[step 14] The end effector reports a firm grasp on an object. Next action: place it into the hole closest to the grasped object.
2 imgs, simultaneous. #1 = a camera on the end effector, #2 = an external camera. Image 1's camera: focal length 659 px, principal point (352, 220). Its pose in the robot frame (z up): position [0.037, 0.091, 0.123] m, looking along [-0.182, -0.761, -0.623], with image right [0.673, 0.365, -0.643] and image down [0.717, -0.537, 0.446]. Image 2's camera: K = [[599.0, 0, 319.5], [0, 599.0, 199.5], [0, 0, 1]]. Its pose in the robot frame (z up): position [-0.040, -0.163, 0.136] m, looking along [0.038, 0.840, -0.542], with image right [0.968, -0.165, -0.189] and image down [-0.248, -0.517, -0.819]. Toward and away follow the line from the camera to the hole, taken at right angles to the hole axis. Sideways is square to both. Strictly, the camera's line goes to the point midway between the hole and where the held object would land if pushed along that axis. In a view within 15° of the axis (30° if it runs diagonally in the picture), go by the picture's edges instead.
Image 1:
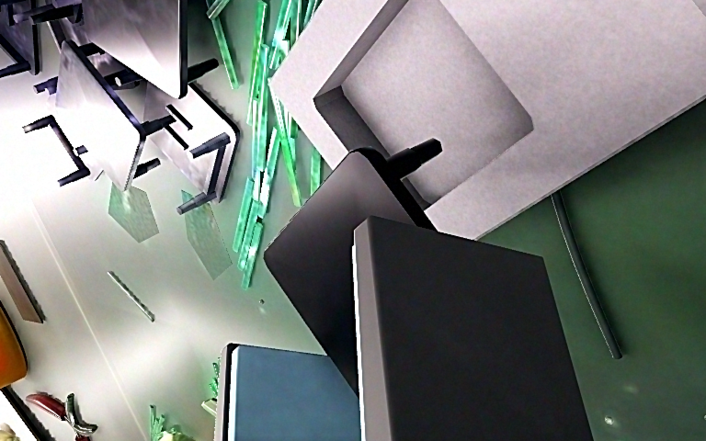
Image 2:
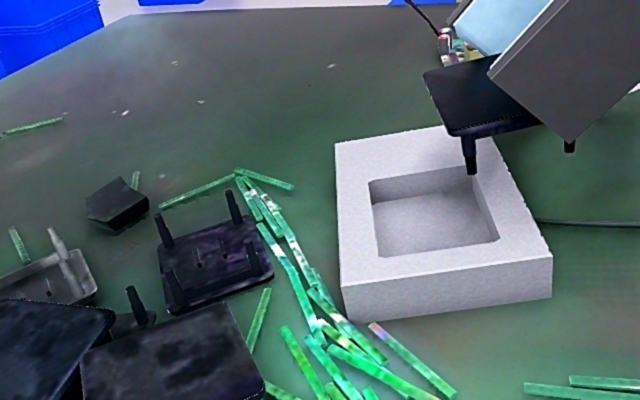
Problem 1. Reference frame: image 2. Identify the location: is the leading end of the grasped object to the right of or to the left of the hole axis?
right
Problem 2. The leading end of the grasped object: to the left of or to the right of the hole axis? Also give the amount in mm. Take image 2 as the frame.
25 mm right
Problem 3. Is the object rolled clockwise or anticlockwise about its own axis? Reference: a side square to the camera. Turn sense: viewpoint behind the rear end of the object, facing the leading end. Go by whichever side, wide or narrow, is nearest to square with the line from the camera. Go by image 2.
anticlockwise
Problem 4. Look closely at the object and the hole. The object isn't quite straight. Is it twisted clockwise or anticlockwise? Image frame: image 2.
anticlockwise
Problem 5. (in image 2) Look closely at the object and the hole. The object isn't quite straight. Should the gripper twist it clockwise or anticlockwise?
clockwise
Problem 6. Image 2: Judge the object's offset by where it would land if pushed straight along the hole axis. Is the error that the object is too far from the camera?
Yes
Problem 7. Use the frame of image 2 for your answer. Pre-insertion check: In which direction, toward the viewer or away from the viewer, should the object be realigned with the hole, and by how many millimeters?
Toward the viewer, 6 mm
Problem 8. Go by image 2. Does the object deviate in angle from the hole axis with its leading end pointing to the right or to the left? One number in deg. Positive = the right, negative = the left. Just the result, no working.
3
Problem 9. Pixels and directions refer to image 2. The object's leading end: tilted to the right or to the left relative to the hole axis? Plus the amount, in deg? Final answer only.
3° right
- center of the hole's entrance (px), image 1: (408, 112)
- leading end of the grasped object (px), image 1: (427, 256)
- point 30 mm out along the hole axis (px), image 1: (313, 167)
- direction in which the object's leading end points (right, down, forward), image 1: [0.68, -0.40, 0.62]
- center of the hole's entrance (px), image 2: (428, 207)
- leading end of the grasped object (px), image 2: (502, 133)
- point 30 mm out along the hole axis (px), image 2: (419, 129)
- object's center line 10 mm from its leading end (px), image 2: (500, 105)
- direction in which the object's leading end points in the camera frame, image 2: [0.25, 0.81, 0.54]
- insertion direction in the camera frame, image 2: [0.19, 0.82, 0.54]
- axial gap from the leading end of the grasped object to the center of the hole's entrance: 23 mm
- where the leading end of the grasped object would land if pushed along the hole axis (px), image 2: (504, 192)
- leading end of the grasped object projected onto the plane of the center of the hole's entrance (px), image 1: (488, 204)
